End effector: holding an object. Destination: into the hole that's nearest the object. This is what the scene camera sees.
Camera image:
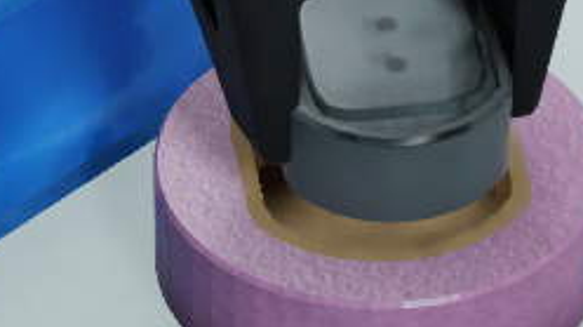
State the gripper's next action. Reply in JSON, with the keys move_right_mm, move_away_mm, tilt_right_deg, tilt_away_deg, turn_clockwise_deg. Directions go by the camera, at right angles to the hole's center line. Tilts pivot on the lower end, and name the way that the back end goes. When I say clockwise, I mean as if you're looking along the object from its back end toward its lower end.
{"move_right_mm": -0.9, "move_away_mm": 2.6, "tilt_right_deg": -1, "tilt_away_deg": 5, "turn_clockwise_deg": 0}
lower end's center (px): (387, 138)
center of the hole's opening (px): (379, 157)
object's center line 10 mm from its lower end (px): (390, 70)
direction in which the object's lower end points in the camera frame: [0.00, 0.74, 0.67]
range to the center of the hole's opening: 69.3 cm
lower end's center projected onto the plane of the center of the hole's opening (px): (387, 172)
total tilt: 4.8°
